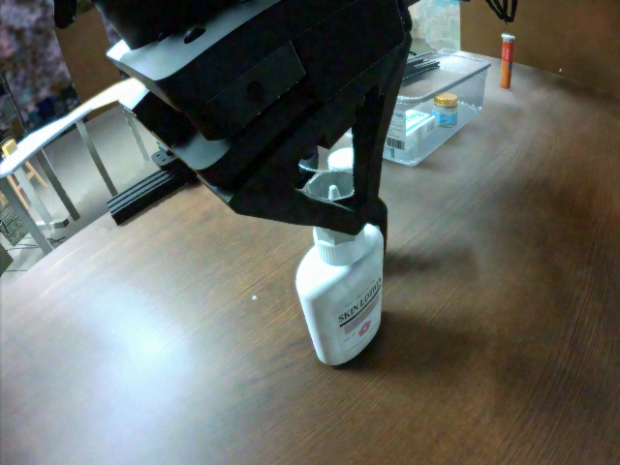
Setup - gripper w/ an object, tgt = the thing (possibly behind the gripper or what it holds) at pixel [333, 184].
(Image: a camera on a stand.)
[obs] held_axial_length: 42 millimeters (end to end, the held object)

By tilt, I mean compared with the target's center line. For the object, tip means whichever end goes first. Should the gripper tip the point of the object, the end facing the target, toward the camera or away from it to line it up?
Toward the camera
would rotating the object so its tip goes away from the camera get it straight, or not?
no
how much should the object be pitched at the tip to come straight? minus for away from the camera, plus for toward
+5°
